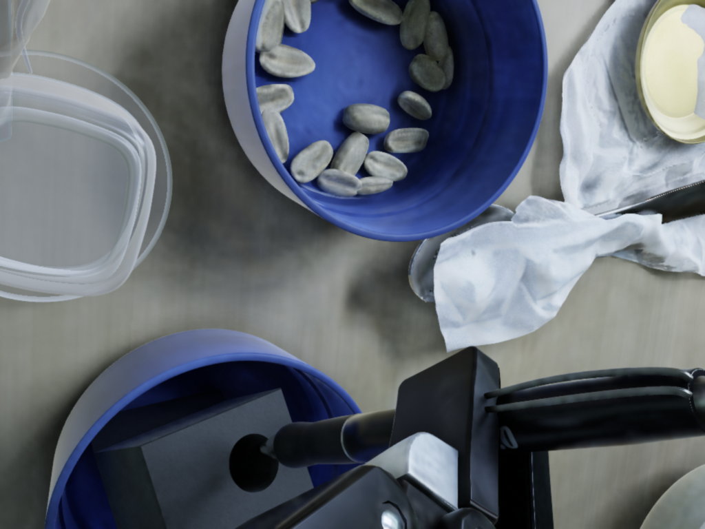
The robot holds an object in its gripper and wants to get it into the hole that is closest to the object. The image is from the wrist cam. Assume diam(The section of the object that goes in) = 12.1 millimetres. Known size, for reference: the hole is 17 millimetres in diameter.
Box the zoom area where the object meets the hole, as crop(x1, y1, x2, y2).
crop(160, 299, 390, 529)
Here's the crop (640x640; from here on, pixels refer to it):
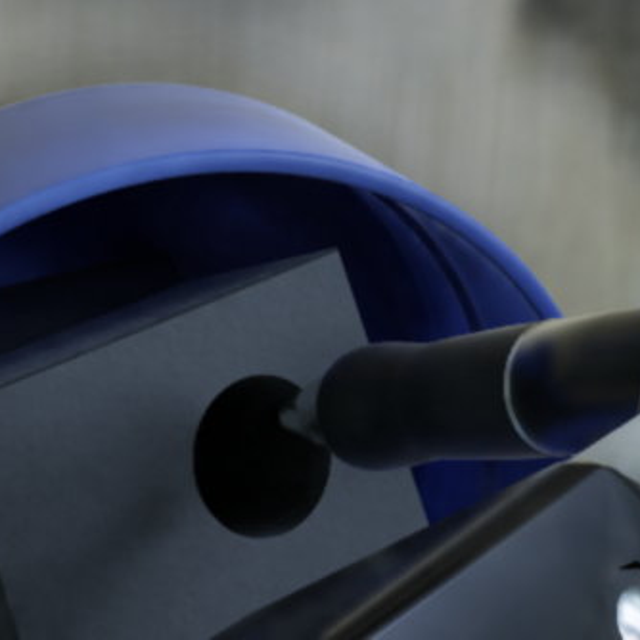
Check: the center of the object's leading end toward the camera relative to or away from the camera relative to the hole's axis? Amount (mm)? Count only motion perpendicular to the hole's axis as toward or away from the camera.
Toward, 2.3 mm
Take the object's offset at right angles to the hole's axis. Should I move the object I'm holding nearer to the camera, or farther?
I should move it farther.
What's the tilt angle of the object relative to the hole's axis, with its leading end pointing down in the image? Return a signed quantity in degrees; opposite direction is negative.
0
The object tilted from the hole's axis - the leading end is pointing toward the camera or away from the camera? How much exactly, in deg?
Away, 1 degree
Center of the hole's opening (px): (263, 455)
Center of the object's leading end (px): (289, 416)
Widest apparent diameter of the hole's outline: 164 px
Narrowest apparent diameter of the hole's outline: 138 px
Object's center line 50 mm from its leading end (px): (584, 384)
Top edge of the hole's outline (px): (259, 374)
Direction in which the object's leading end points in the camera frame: [-0.59, 0.25, 0.76]
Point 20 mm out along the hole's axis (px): (364, 447)
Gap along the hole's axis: 9.8 mm
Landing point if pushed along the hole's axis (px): (243, 421)
